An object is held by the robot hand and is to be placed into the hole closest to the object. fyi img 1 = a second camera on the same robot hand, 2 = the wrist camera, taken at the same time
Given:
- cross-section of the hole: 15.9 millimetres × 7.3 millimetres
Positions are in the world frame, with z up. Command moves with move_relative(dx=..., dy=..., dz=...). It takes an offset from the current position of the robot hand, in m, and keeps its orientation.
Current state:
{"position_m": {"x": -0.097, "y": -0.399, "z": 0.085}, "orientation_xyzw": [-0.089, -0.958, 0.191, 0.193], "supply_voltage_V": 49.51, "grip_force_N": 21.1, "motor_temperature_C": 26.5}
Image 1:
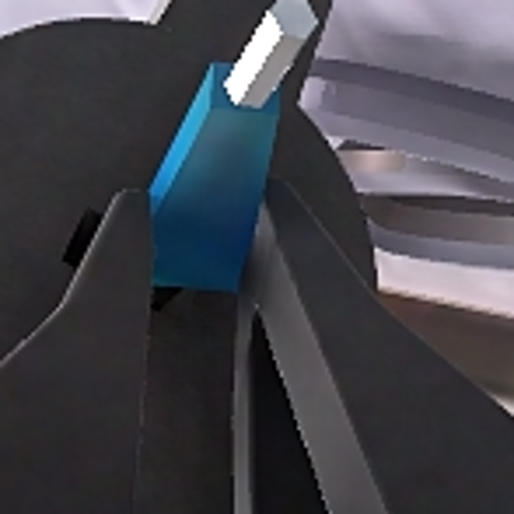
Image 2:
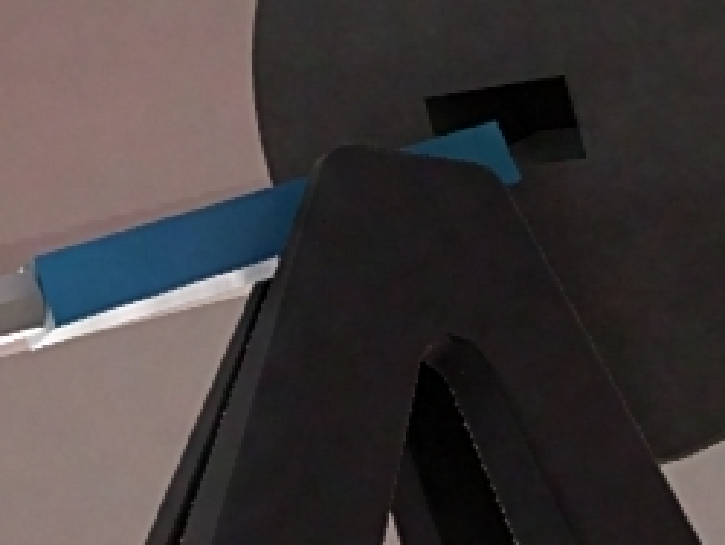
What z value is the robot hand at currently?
0.085
